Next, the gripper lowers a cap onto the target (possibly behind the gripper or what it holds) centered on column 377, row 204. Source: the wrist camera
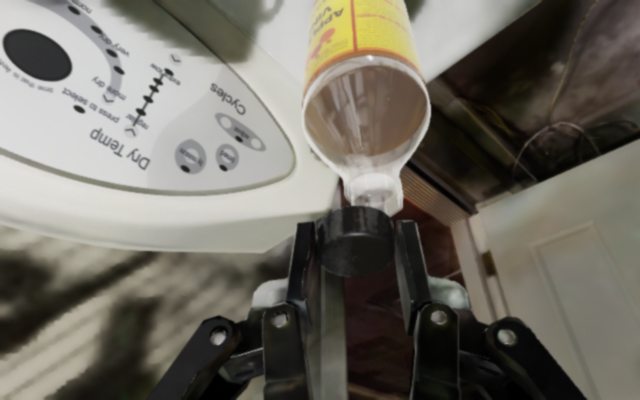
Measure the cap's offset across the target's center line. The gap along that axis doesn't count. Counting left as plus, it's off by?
10.1 mm
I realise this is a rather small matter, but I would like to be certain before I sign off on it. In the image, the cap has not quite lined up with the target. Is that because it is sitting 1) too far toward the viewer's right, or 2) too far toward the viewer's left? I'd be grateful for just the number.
2
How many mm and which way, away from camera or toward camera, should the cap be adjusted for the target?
14.0 mm away from the camera.
